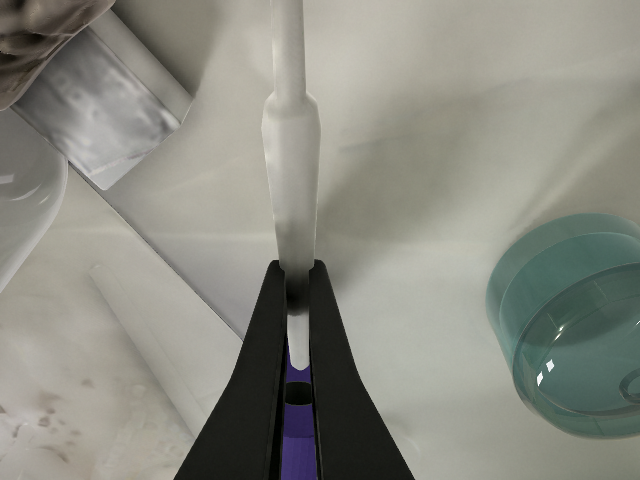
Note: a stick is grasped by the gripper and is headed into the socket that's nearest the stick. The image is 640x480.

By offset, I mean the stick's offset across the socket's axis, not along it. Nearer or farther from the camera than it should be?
nearer

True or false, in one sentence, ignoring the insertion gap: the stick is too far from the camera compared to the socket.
False, it is not too far from the camera.

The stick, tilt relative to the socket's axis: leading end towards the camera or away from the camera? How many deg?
away, 20.9°

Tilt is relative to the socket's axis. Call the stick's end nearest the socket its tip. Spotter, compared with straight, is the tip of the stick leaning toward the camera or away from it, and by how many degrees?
Away from the camera, 20.9°

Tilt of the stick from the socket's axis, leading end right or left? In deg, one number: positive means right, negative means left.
3.0

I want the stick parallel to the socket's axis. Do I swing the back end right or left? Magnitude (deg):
right, 3.0°

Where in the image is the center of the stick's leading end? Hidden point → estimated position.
[300, 366]

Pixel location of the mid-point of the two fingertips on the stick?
[297, 270]

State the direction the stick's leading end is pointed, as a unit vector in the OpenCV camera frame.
[-0.01, 0.62, 0.79]

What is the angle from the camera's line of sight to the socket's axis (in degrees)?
43.9°

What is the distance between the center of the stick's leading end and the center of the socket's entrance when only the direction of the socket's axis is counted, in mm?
13 mm

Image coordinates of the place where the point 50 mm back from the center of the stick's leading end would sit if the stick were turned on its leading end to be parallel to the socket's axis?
[313, 215]

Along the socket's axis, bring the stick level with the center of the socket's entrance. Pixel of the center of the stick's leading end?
[298, 397]

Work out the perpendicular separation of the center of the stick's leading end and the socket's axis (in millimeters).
2 mm
